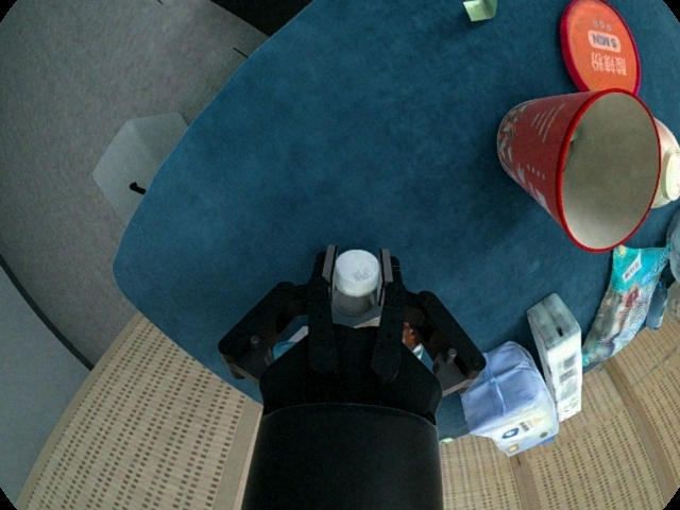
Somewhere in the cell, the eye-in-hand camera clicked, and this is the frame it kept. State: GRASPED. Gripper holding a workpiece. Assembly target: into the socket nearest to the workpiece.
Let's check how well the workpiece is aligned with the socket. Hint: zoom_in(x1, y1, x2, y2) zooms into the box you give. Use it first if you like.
zoom_in(280, 240, 390, 350)
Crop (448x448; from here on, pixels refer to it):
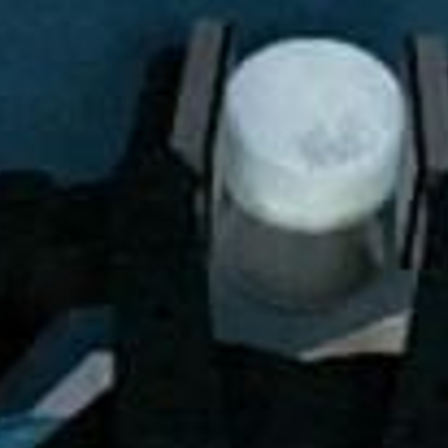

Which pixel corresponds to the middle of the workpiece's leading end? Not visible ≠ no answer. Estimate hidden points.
[309, 162]

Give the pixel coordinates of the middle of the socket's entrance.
[301, 240]

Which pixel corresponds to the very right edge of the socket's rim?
[384, 248]

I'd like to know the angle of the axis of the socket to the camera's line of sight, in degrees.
39°

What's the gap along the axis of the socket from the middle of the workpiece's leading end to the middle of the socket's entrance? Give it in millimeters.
22 mm

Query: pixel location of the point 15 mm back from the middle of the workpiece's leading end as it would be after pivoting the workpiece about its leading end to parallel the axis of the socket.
[316, 101]

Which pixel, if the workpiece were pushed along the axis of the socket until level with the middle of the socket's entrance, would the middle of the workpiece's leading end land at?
[301, 241]

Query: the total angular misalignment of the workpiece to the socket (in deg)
3°
